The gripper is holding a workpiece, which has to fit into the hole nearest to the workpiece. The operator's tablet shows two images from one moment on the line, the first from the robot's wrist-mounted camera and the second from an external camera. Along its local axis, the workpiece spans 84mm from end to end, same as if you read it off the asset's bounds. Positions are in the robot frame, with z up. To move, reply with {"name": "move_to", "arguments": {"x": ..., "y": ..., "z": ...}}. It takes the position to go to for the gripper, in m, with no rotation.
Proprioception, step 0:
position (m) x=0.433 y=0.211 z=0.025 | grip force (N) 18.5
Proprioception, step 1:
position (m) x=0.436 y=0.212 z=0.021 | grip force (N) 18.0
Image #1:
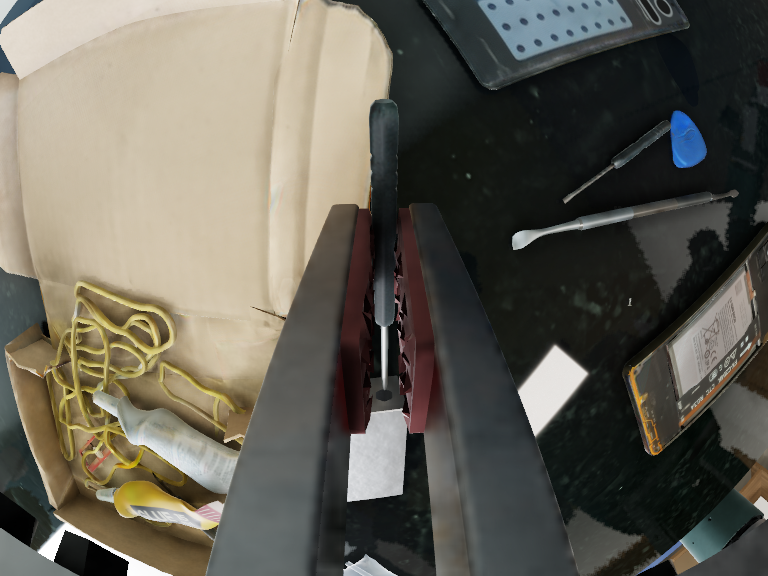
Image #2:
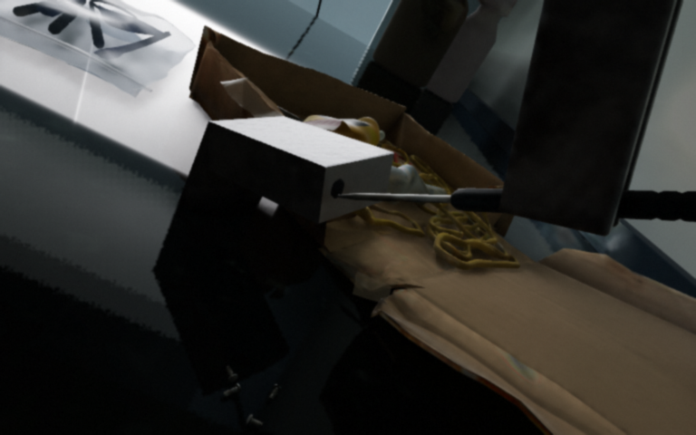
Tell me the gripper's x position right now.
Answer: 0.436 m

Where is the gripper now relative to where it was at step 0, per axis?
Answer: x=0.003 y=0.001 z=-0.004

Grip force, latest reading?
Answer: 18.0 N
